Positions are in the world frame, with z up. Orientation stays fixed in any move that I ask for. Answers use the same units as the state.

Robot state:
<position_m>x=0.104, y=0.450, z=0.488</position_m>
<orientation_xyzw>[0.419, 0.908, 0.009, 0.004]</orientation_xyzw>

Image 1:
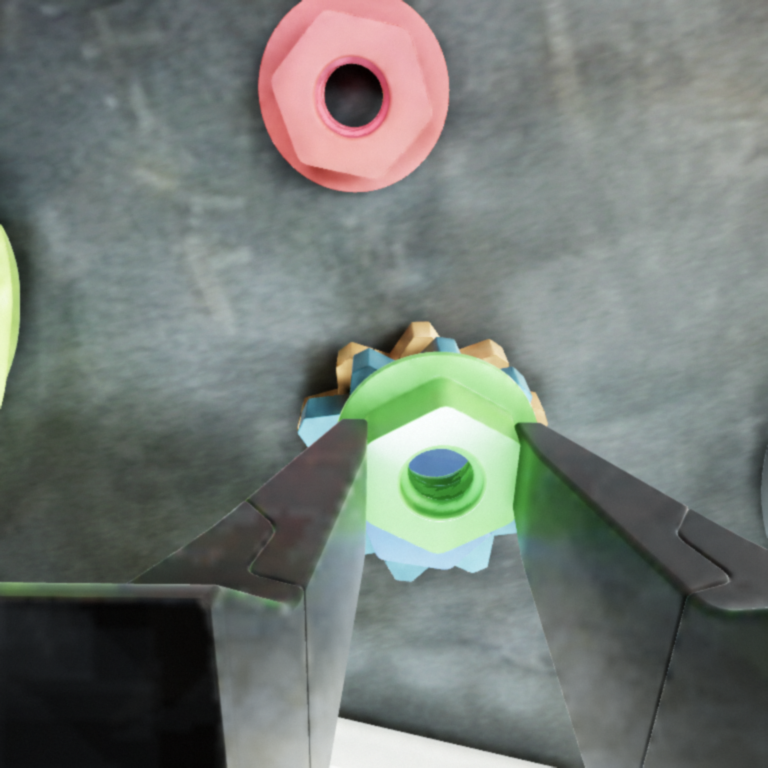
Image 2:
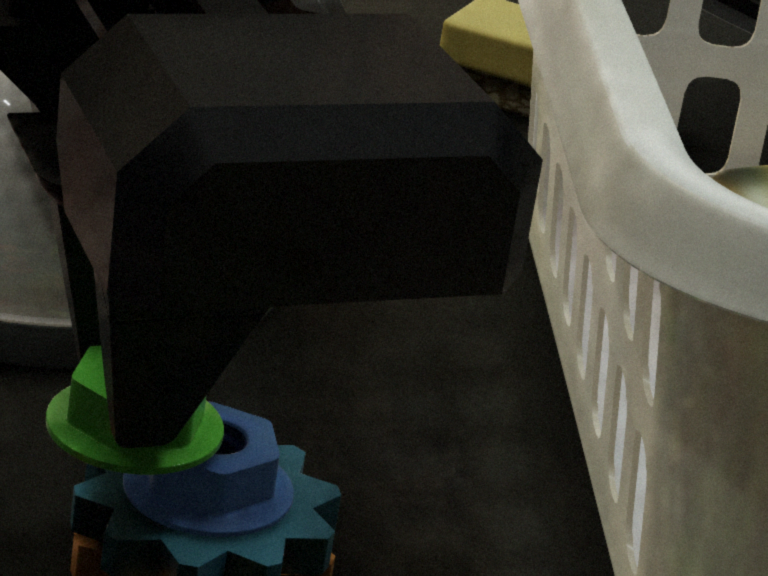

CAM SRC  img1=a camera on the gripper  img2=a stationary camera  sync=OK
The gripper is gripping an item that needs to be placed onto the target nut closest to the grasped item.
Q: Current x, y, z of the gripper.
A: x=0.104, y=0.450, z=0.488

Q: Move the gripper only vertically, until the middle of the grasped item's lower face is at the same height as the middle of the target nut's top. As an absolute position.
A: x=0.104, y=0.450, z=0.485

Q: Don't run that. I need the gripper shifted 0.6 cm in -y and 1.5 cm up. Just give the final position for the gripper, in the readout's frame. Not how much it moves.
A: x=0.104, y=0.444, z=0.503

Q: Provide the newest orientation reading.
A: [0.419, 0.908, 0.009, 0.004]
